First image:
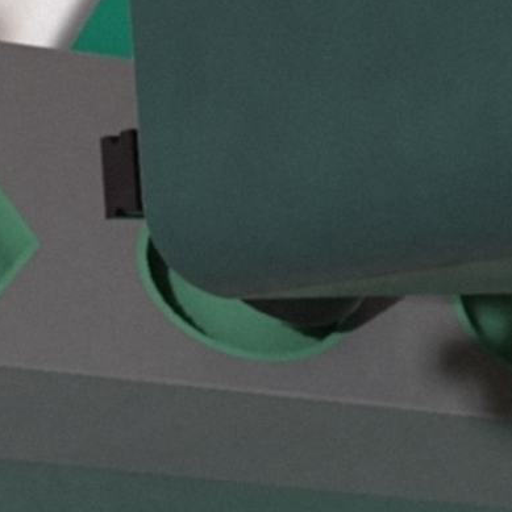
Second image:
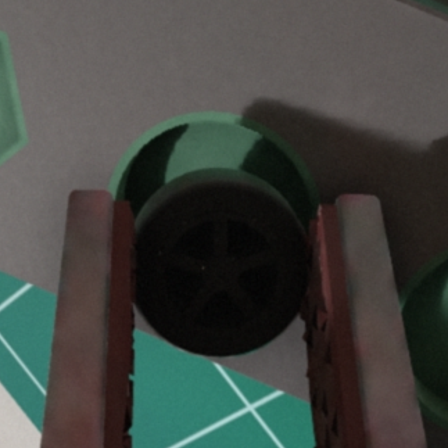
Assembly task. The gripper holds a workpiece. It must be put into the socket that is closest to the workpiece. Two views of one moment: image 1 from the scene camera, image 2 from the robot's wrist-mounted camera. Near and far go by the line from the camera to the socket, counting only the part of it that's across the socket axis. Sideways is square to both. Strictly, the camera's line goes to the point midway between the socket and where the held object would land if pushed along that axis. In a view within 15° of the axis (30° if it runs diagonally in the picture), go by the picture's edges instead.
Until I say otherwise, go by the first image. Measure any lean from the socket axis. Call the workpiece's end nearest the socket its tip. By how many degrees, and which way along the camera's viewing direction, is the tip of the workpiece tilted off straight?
10° toward the camera
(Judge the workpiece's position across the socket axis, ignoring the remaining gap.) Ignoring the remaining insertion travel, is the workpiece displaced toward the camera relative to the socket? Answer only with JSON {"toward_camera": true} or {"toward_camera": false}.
{"toward_camera": true}
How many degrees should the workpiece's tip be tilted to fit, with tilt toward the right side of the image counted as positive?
6°
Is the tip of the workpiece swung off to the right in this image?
No.
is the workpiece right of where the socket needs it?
yes
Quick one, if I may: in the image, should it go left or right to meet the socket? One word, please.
left
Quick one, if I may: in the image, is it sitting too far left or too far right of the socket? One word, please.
right
